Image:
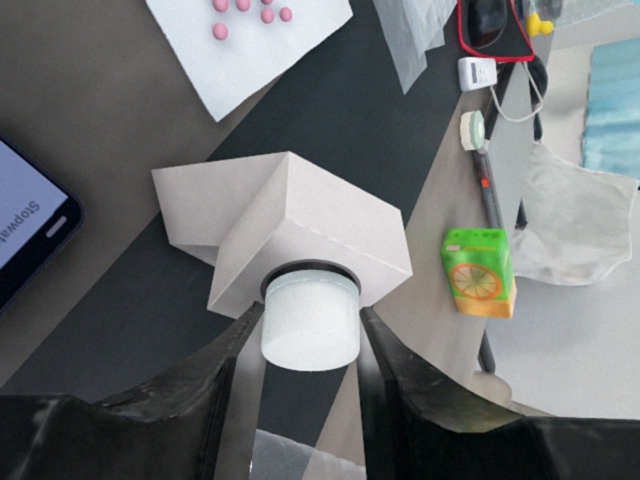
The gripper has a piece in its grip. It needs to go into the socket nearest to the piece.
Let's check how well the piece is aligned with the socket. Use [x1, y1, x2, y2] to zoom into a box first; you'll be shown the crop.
[240, 250, 430, 440]
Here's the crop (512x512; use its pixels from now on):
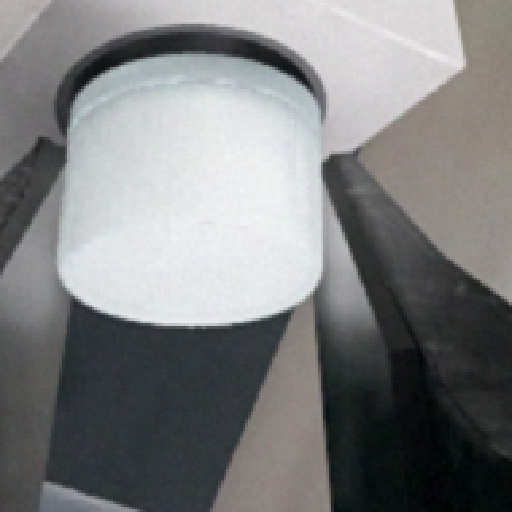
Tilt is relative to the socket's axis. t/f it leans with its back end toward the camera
false
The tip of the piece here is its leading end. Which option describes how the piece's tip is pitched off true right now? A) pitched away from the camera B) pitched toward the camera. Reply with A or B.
B
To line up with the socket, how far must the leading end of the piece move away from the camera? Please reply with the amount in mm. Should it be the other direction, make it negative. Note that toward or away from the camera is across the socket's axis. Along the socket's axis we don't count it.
1.8
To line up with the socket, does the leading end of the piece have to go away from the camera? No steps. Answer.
Yes
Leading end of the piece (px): [195, 123]
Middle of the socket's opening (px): [190, 112]
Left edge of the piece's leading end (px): [67, 120]
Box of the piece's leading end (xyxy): [70, 53, 320, 182]
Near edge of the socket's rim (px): [190, 31]
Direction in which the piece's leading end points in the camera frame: [0.01, -0.79, 0.61]
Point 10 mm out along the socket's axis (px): [190, 178]
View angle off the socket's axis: 54°
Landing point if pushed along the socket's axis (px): [195, 104]
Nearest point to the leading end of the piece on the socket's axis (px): [190, 132]
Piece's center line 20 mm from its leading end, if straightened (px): [194, 267]
